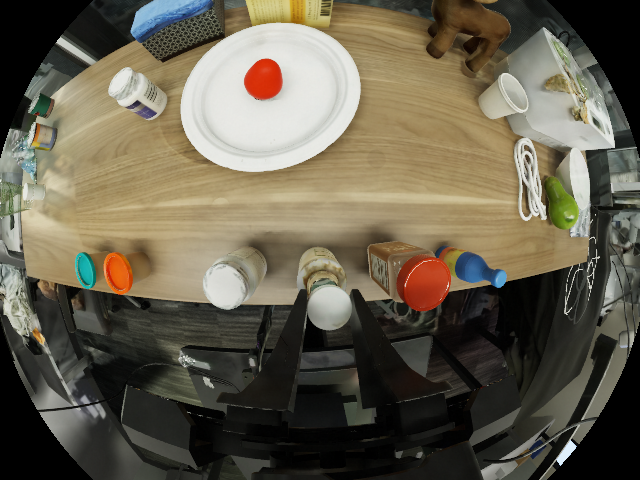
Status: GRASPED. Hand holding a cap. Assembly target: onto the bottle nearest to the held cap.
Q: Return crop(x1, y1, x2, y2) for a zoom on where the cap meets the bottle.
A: crop(270, 240, 370, 340)
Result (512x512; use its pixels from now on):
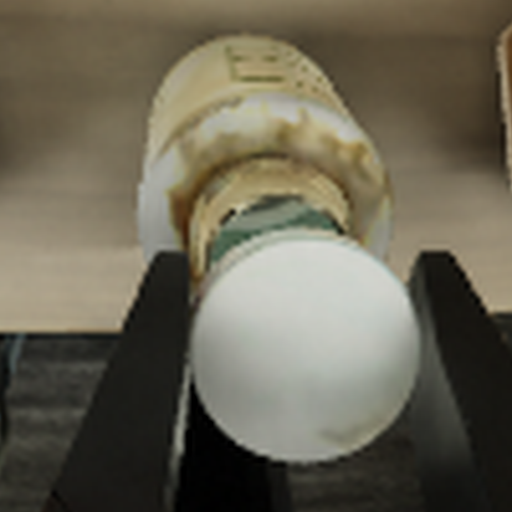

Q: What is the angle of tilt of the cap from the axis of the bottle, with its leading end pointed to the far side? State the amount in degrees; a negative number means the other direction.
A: 14

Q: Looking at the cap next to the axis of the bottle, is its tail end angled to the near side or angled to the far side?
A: near side

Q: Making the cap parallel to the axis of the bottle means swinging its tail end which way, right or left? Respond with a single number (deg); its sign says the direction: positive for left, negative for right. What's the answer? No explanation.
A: 3

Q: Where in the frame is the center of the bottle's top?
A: (277, 264)

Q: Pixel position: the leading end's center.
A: (297, 338)

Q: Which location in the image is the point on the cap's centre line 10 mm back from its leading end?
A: (305, 351)

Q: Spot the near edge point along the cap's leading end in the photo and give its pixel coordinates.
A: (270, 230)

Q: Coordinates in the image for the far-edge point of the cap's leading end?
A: (324, 443)

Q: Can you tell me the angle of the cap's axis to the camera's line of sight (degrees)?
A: 10°

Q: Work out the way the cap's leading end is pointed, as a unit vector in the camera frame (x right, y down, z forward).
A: [-0.06, 0.15, 0.99]

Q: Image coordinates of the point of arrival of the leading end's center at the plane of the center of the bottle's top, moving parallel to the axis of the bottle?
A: (279, 264)

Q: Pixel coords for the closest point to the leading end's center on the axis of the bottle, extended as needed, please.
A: (294, 339)

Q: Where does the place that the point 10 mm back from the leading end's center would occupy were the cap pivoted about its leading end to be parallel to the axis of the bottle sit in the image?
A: (305, 372)
